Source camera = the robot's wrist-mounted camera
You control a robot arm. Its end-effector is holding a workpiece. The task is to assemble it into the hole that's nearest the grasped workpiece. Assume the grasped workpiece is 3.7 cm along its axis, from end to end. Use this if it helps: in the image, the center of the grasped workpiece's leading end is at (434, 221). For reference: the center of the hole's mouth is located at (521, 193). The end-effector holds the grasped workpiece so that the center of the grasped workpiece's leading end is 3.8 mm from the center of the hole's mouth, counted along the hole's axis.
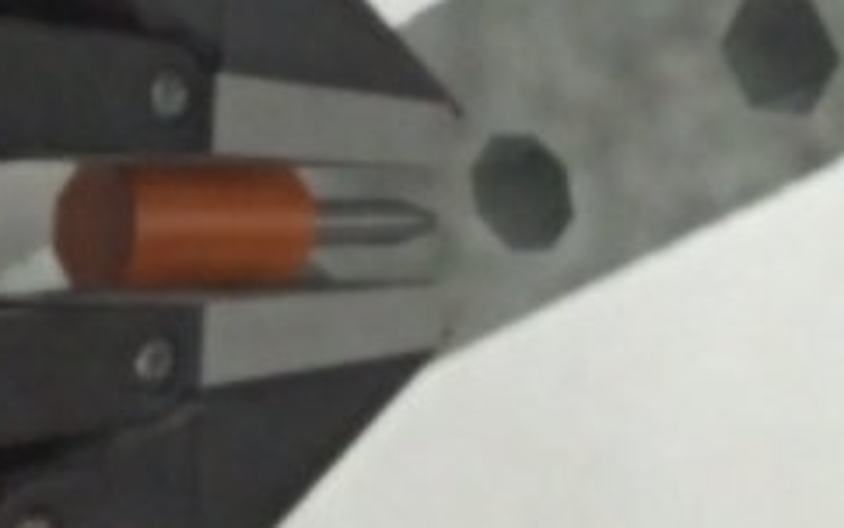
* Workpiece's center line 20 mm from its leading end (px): (266, 223)
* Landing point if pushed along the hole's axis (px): (459, 212)
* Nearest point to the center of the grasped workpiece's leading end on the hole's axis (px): (497, 202)
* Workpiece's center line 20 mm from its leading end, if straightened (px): (284, 275)

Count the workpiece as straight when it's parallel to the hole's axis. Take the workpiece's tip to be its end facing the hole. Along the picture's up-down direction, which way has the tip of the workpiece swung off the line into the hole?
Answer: Downward

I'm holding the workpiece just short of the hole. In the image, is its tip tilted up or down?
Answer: Down

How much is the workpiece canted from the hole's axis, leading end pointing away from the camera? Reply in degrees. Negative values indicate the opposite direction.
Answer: -1

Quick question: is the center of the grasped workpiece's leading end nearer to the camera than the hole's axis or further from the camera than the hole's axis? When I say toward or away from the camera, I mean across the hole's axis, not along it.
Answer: Further
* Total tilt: 16°
